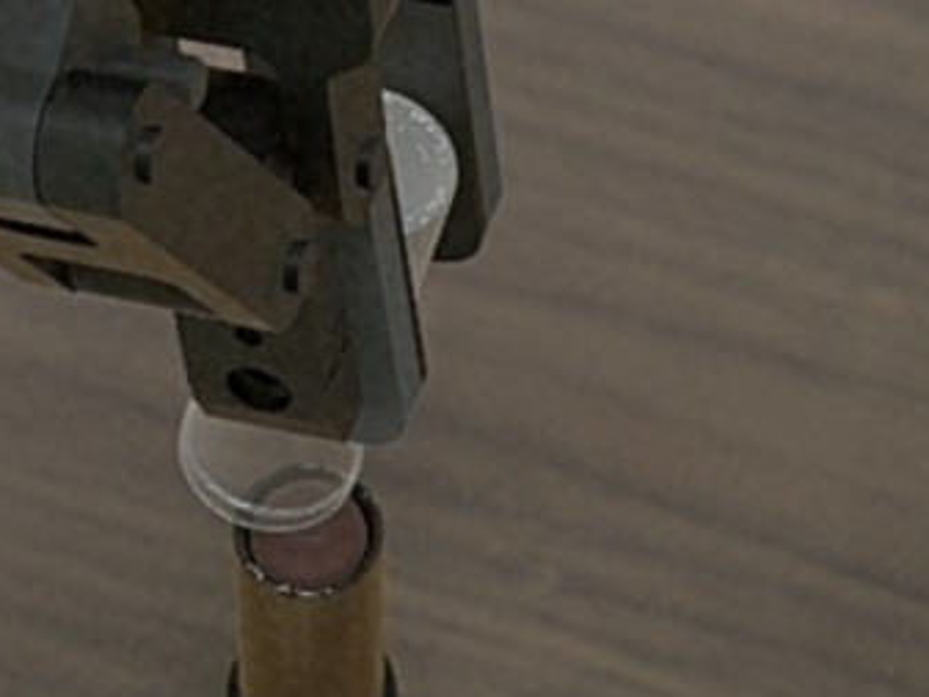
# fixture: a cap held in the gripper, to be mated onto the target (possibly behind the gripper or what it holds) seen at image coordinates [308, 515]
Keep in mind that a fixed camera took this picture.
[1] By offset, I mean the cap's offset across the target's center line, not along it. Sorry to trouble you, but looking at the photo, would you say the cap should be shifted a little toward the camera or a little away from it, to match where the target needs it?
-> toward

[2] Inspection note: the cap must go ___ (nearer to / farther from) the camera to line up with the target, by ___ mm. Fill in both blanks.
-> Nearer to, 5.7 mm

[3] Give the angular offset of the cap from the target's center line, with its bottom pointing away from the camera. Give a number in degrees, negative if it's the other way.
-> -6

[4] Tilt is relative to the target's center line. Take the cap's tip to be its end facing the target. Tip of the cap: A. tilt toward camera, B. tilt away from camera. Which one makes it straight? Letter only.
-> B

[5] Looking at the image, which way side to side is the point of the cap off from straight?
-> Left

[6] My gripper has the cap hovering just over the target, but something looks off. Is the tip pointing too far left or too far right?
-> Too far left.

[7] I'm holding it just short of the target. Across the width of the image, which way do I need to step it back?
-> To the right.

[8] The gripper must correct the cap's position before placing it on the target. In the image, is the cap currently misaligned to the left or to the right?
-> To the left

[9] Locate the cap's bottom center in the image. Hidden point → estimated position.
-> (267, 454)

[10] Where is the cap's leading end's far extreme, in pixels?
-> (263, 378)

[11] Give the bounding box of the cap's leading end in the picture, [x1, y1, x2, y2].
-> [178, 378, 356, 531]

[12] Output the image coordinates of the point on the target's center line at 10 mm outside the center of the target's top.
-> (307, 471)

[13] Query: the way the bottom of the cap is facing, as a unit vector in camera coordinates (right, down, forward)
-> [-0.18, 0.58, 0.80]

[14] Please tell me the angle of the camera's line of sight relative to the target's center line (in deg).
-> 26°

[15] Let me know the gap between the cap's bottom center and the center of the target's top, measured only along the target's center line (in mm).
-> 2.4 mm

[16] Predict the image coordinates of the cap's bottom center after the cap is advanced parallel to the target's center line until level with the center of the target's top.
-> (267, 464)
